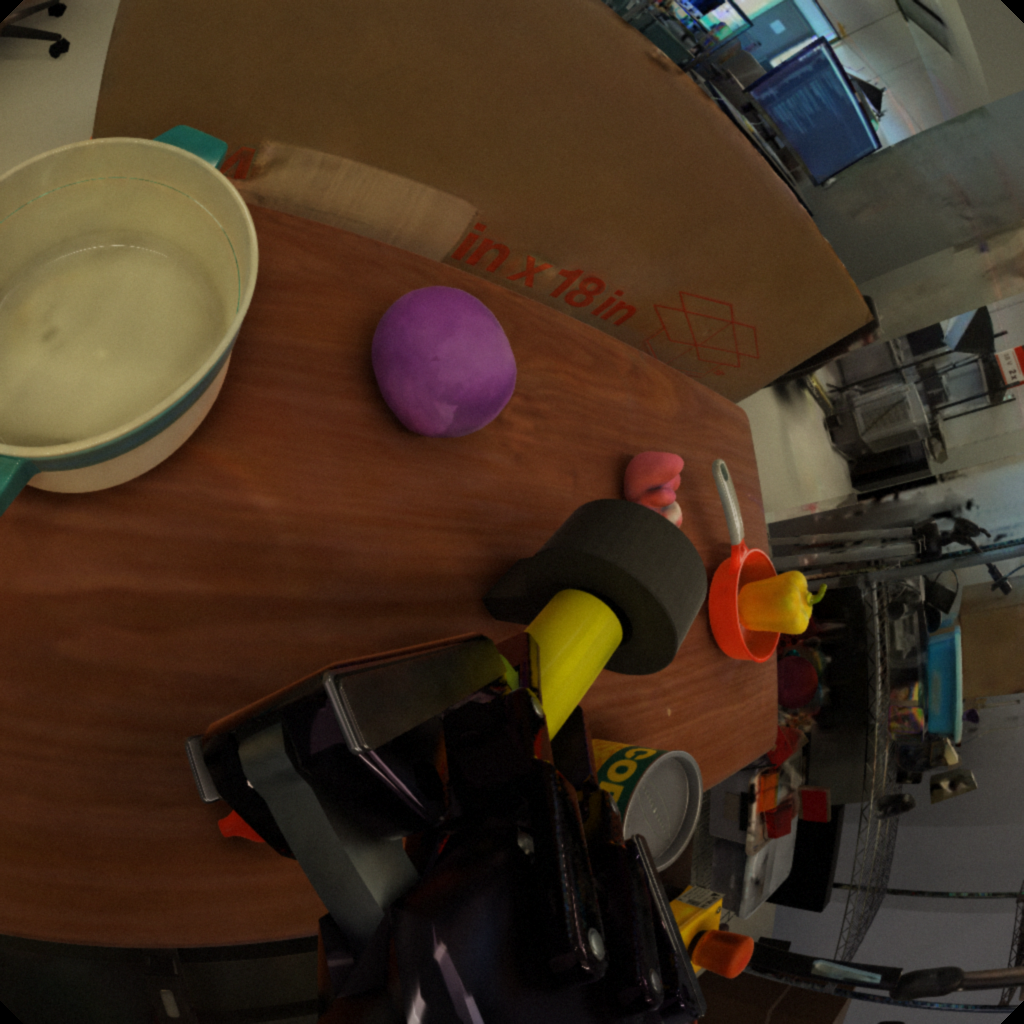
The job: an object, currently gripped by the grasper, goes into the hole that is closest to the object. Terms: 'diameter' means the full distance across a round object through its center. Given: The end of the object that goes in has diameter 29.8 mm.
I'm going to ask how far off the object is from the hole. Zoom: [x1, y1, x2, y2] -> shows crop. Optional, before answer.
[490, 550, 680, 740]
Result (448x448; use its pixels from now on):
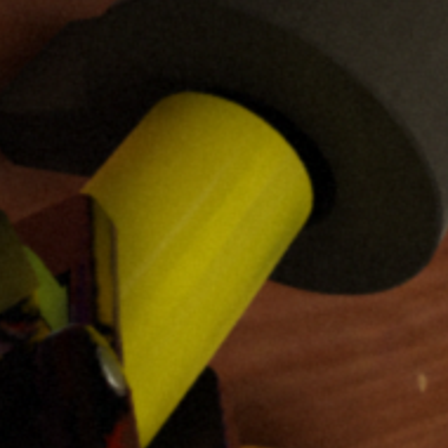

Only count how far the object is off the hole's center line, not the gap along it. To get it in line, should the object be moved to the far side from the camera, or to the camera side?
To the far side from the camera, 3 mm.

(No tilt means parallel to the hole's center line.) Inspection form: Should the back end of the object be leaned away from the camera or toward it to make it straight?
The back end should be leaned 3° away from the camera.

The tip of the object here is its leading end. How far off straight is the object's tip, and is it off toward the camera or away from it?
3°, away from the camera

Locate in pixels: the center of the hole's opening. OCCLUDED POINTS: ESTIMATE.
(249, 160)

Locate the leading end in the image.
(228, 165)

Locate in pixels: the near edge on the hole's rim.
(283, 113)

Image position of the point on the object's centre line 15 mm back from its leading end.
(177, 231)

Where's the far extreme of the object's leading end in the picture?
(197, 207)

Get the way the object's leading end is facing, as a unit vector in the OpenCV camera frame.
[0.58, -0.52, 0.63]

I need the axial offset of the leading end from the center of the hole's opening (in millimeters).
5

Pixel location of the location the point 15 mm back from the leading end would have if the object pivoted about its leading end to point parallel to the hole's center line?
(176, 234)

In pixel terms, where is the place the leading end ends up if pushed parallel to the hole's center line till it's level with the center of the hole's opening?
(244, 143)

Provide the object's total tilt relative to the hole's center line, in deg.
3
